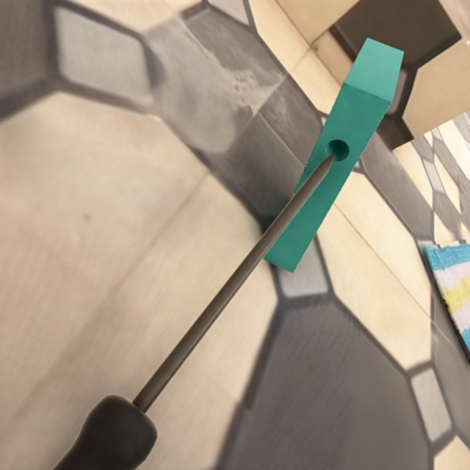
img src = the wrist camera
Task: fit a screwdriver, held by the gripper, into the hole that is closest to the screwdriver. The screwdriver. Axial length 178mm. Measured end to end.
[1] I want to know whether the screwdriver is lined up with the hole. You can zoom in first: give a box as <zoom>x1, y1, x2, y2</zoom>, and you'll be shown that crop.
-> <zoom>270, 130, 370, 230</zoom>
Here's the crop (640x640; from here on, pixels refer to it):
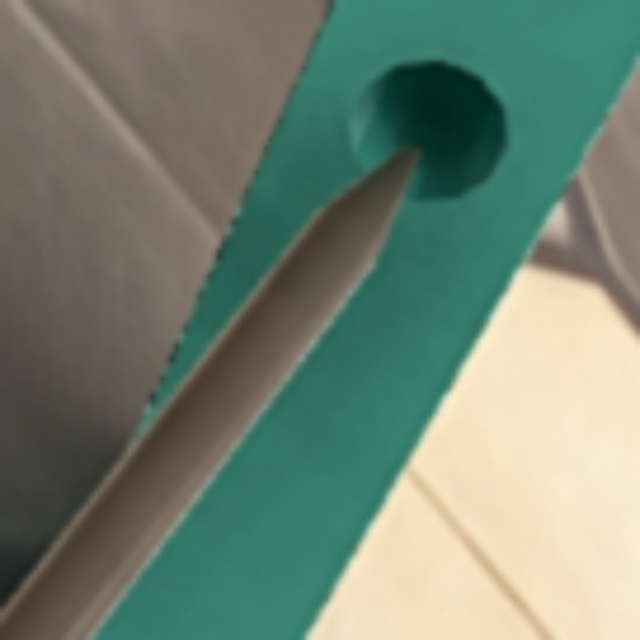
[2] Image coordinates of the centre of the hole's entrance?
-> (427, 132)
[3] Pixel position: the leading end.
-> (411, 152)
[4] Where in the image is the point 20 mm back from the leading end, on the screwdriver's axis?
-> (242, 372)
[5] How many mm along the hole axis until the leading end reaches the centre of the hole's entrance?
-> 3.6 mm
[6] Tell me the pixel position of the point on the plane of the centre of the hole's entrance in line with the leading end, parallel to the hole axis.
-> (423, 123)
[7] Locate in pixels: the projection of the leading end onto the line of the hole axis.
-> (415, 161)
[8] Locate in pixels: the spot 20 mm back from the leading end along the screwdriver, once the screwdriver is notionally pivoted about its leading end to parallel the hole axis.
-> (336, 332)
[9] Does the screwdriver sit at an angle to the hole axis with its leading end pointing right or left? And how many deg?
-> 11° right
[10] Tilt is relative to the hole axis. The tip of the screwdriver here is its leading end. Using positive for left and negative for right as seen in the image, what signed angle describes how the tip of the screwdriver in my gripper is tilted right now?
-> -11°
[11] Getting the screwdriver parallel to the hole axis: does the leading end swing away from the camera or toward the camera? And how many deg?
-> 15° away
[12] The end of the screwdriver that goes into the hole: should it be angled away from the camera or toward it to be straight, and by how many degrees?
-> Away from the camera, 15°
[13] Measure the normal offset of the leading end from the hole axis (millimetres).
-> 0.6
